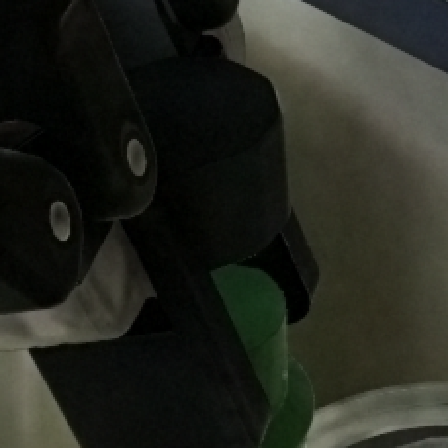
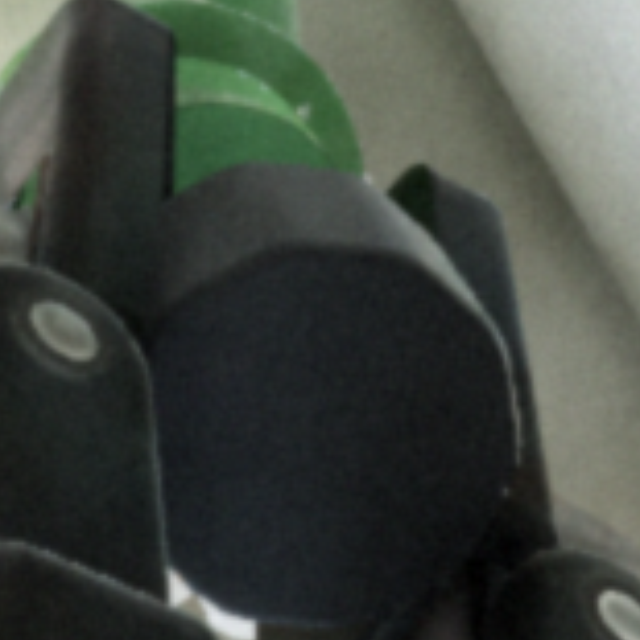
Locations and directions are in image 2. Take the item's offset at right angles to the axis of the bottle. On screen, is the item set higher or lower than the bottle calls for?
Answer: lower
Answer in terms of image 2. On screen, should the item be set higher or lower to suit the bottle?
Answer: higher
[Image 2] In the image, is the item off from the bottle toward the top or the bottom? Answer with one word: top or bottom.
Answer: bottom
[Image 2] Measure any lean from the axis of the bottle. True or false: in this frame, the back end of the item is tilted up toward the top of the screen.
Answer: False
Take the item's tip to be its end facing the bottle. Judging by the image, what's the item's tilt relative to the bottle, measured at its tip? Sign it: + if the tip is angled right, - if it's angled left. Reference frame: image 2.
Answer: 3°
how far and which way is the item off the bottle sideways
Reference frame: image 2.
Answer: 1.0 mm right
